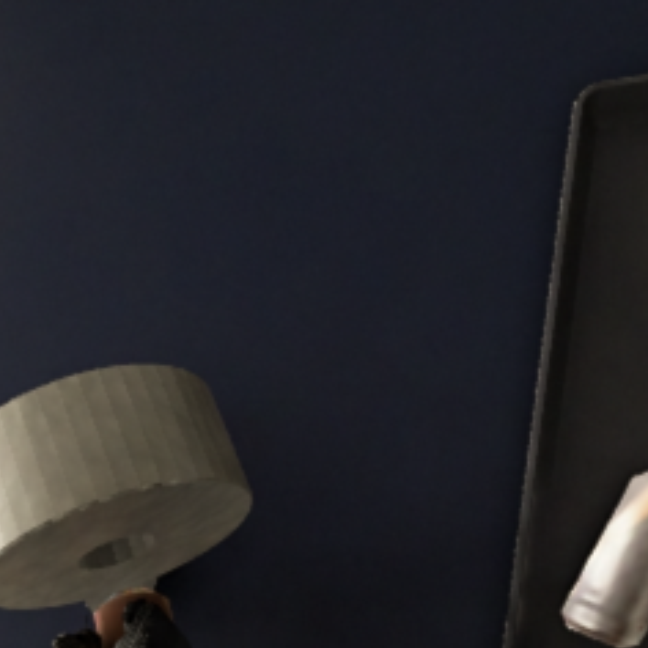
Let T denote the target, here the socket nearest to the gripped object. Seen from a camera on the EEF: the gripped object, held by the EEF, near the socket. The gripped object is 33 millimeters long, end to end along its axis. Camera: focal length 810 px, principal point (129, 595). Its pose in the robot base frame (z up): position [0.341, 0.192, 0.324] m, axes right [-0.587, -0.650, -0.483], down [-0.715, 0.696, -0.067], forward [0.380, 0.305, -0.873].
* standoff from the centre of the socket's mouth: 10 mm
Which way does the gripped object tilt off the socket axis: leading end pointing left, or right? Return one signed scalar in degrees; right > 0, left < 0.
6
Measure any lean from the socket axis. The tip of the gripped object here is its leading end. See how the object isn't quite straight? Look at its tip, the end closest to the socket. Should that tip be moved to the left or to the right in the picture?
Left
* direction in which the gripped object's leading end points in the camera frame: [-0.20, -0.90, 0.39]
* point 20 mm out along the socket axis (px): (147, 638)
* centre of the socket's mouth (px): (116, 552)
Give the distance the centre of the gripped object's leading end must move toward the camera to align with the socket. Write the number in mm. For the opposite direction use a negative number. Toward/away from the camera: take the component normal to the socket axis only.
2
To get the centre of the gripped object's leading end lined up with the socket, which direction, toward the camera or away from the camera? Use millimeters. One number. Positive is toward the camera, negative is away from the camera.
2
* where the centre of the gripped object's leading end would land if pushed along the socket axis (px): (114, 556)
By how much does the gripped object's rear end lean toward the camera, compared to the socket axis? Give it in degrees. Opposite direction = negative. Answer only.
9
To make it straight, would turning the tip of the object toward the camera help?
Yes
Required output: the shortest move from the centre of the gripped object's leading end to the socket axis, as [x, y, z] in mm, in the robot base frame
[-0.6, -1.6, 1.9]
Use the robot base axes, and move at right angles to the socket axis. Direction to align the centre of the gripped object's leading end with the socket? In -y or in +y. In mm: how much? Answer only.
-y, 2 mm
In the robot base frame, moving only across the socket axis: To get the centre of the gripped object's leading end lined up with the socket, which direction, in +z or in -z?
+z
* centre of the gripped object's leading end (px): (129, 599)
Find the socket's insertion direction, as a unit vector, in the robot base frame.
[0.94, -0.35, 0.00]
